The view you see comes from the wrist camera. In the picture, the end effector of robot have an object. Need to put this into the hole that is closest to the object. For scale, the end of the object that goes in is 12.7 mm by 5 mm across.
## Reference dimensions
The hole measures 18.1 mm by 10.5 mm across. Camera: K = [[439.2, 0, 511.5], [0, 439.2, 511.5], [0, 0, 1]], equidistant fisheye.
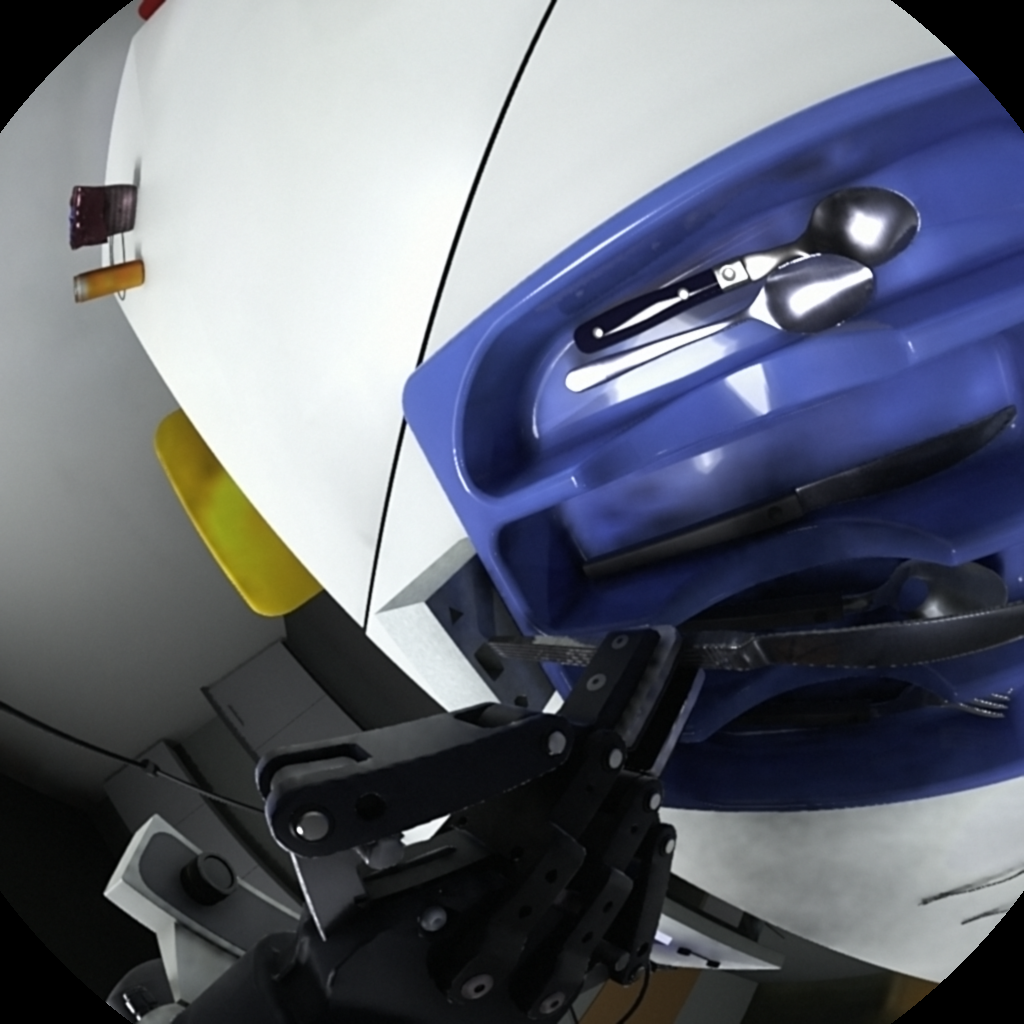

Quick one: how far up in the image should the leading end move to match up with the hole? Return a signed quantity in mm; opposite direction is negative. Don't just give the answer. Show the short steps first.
Leading end at (496, 646), hole at (489, 661)
Gap along the axis ≈ 6.9 mm
Pushed straight in, it lands at (486, 647)
Its miss has a component of 14.6 px up in the image
Scale that way ≈ 2.08 px/mm
Offset = 14.6 / 2.08 = 7.0 mm
Answer: -7.0
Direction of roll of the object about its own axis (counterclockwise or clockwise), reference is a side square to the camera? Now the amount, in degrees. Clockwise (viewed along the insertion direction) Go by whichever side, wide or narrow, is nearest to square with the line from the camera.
34° clockwise
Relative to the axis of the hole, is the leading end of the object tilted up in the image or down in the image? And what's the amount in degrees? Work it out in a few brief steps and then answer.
Leading end at (496, 646)
50 mm back along its center line: (569, 651)
If it were straight, that would be at (581, 635)
The difference has a component of 14.0 px down in the image
At about 2.61 px/mm, that's 14.0 / 2.61 = 5.4 mm
Its rear end leans asin(5.4 / 50) = 6° that way, so its leading end points up in the image
Answer: 6° up
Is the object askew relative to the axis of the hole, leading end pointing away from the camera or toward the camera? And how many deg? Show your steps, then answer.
If it were straight, the object would be seen about 41° from end-on
It's seen about 33° from end-on
Its rear end leans 41 - 33 = 8° toward the camera, so its leading end points away from the camera
Answer: 8° away
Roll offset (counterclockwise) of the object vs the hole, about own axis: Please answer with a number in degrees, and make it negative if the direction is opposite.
10
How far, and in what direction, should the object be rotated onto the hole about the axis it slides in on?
10 degrees clockwise
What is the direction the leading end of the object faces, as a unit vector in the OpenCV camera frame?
[-0.57, 0.21, 0.79]
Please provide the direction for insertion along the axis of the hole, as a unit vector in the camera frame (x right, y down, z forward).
[-0.68, 0.29, 0.67]
